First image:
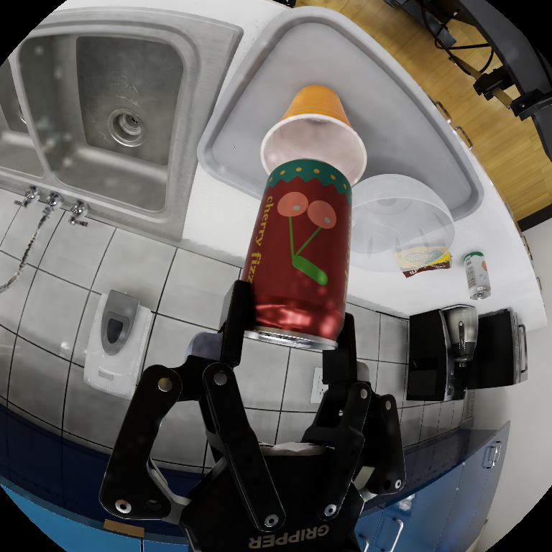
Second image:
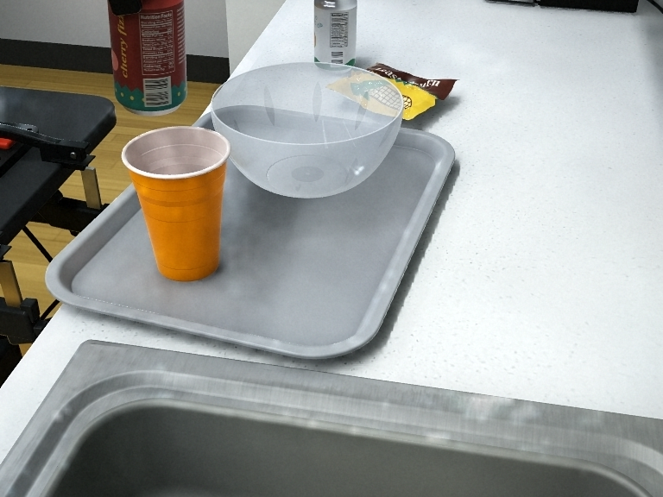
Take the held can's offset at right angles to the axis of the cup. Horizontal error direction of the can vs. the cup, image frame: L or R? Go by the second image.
L
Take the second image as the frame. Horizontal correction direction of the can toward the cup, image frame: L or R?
R
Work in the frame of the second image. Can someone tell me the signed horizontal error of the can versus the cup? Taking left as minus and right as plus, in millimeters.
-16.1 mm
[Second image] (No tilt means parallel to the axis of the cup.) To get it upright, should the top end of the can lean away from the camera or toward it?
away
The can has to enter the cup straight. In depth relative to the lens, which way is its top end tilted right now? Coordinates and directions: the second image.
Toward the lens
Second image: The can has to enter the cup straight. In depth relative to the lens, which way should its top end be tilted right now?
Away from the lens
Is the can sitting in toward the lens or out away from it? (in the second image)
in
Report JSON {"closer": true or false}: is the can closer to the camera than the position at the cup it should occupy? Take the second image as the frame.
{"closer": true}
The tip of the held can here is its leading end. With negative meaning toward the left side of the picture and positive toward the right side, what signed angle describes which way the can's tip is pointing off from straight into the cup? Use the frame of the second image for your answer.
-3°
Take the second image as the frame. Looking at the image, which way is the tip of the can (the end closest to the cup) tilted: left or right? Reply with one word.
left
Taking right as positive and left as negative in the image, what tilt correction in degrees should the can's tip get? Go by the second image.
3°
